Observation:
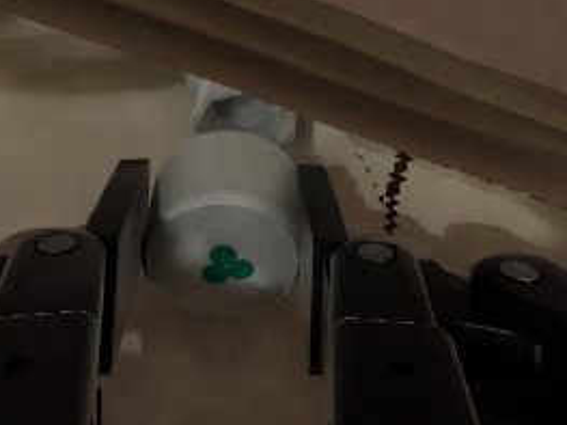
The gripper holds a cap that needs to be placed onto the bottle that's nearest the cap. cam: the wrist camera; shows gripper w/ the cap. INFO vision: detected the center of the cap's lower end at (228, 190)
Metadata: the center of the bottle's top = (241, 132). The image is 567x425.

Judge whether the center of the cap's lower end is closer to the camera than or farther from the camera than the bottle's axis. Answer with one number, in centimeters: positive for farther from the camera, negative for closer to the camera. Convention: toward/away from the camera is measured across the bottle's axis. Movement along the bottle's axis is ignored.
-0.02

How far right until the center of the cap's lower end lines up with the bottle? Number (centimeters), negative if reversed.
0.06

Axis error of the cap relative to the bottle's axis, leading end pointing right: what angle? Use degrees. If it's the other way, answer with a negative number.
-4

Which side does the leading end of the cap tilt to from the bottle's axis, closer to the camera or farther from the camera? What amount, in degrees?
2° farther
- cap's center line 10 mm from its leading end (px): (225, 225)
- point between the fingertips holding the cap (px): (226, 208)

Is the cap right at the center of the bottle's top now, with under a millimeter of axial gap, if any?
no
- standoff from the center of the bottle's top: 1.93 cm
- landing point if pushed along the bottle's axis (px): (239, 131)
